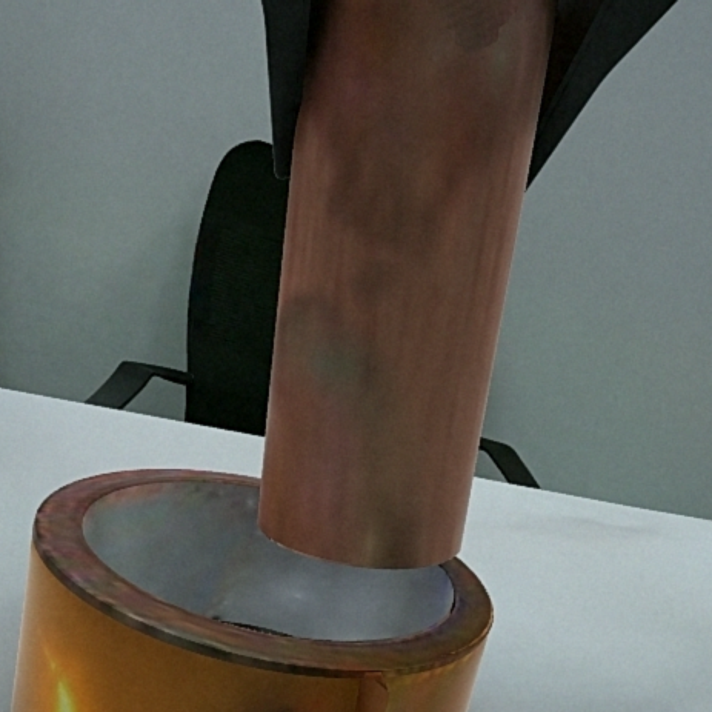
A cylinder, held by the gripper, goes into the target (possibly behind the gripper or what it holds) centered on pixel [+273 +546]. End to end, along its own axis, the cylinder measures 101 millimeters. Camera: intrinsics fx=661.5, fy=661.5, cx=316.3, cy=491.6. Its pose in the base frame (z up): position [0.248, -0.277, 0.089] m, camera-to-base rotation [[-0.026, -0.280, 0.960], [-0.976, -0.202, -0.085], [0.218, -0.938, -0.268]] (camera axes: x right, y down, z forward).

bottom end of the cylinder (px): [358, 533]
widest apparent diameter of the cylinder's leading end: 205 px
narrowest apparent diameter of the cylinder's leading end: 61 px
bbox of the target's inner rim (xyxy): [82, 483, 455, 644]
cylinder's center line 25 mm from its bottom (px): [373, 416]
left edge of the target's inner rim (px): [92, 503]
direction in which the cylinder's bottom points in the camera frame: [-0.10, 0.96, 0.24]
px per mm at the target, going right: 4.8
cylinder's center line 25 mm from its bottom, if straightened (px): [387, 419]
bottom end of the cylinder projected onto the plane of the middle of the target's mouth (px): [352, 557]
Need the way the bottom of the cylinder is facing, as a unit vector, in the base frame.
[-0.03, -0.11, -0.99]
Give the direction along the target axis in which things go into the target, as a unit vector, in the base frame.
[0.00, 0.00, -1.00]
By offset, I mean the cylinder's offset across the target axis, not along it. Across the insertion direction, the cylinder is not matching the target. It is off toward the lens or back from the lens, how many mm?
Back from the lens, 4.6 mm.
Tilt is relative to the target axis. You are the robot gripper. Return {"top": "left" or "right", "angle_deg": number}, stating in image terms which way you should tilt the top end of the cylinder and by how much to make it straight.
{"top": "right", "angle_deg": 7}
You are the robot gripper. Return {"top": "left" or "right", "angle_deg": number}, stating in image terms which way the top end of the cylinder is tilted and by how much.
{"top": "left", "angle_deg": 7}
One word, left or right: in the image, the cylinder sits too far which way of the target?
right
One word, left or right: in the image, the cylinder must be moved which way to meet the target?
left
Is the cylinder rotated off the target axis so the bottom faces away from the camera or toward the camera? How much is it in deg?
1° toward
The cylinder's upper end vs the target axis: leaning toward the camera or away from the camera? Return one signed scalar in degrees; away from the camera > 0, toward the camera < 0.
1
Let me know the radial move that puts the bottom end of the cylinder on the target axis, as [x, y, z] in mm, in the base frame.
[-2.8, 17.2, 0.0]
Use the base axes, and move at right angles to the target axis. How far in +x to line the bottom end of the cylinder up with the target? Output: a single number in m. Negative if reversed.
-0.0028
